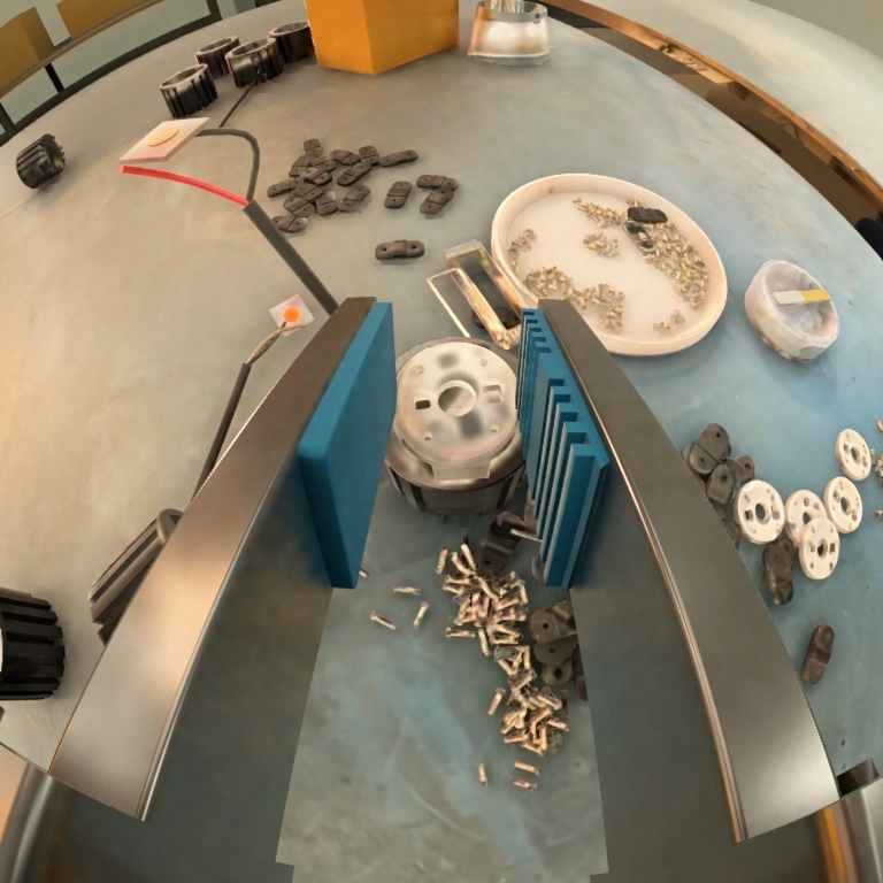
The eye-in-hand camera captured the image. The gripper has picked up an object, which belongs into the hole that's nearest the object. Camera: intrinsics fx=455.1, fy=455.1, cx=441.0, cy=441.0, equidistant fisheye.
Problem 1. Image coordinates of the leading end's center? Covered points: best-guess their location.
[456, 403]
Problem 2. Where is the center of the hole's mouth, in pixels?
[456, 407]
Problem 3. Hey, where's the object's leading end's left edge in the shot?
[392, 404]
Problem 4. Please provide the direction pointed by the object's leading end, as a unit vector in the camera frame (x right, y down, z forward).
[0.03, 0.32, 0.95]
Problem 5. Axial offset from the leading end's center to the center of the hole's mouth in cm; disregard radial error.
3.55 cm
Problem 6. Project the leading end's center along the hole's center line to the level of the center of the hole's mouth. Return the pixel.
[457, 463]
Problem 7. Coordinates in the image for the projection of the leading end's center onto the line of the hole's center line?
[454, 333]
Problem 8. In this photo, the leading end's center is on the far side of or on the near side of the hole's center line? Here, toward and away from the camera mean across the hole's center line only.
near side
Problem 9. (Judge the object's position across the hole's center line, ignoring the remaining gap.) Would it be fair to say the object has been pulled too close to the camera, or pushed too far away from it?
pulled
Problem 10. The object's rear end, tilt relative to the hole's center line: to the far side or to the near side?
near side
